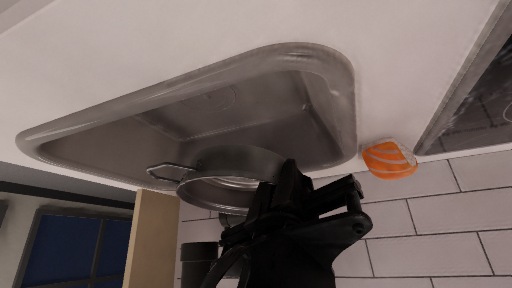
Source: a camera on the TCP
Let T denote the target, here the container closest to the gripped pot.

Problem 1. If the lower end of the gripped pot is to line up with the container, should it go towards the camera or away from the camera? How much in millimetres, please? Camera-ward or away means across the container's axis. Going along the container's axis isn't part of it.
Hard to tell from this view: somewhere between 9.0 mm towards and 2.0 mm away. A closer look or another angle would help.
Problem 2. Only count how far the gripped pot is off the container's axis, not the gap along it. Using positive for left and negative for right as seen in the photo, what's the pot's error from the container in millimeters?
-30.5 mm
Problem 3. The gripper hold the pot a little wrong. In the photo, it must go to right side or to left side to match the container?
Left side
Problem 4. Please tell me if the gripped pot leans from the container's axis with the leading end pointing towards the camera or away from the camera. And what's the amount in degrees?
6 deg away
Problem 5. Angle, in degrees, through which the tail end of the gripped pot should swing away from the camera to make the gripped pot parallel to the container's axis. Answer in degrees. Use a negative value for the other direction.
+6
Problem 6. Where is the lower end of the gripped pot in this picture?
[242, 166]
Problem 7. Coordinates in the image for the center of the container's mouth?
[207, 159]
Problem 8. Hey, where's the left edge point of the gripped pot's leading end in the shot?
[194, 161]
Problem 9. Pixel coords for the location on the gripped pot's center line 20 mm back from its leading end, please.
[239, 188]
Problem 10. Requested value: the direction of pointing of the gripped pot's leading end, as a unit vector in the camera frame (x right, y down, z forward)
[0.07, -0.86, 0.50]
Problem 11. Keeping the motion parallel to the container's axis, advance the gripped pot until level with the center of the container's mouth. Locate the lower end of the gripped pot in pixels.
[242, 159]
